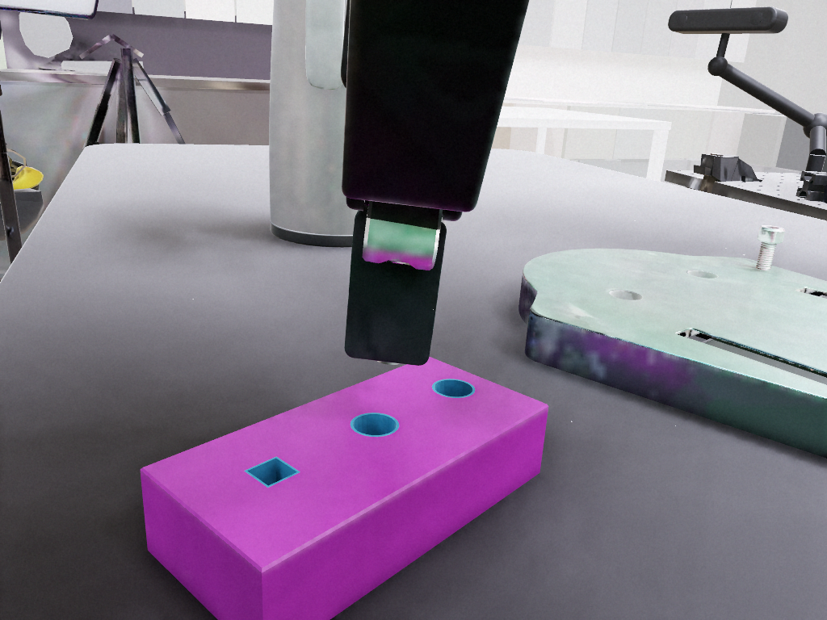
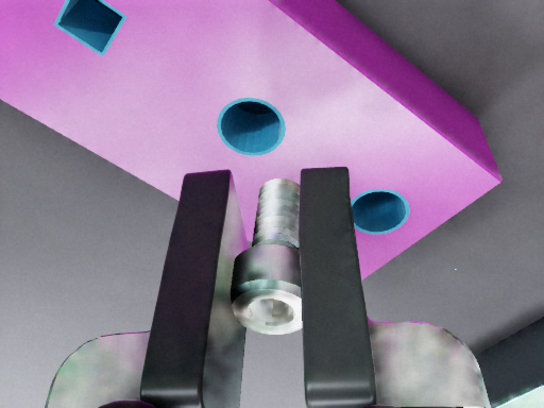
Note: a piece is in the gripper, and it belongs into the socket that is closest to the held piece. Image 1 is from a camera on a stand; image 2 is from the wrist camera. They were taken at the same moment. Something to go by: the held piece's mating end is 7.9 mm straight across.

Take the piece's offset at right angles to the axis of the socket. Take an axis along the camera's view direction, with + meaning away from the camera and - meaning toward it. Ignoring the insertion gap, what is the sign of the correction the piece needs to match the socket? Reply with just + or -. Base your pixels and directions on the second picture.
-

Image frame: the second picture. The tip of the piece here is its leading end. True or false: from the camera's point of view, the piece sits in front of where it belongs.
False

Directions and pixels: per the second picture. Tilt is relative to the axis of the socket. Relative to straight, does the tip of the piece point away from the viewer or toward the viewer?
toward

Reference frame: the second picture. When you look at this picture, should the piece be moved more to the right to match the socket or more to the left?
left

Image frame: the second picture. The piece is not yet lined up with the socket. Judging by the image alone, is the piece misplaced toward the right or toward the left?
Toward the right
